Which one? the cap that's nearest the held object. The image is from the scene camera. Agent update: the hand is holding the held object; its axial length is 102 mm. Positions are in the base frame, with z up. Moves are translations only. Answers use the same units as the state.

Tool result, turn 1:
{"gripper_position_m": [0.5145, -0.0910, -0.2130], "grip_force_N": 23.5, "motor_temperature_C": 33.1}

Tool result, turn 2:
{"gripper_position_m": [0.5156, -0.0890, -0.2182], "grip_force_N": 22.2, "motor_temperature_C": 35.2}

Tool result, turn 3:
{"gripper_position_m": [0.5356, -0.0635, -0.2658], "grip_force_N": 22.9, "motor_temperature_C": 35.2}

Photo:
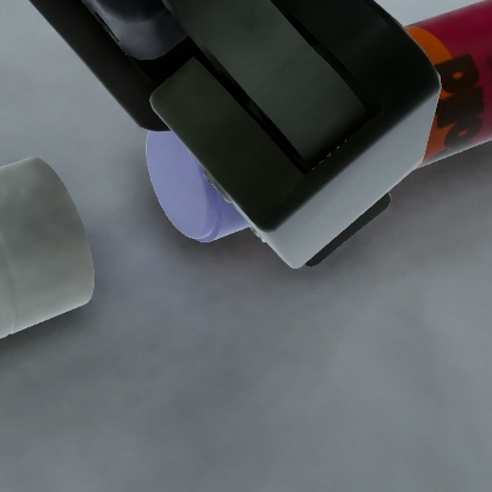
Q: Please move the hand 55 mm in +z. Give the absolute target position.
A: [0.5356, -0.0635, -0.2108]
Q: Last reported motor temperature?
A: 35.2 C
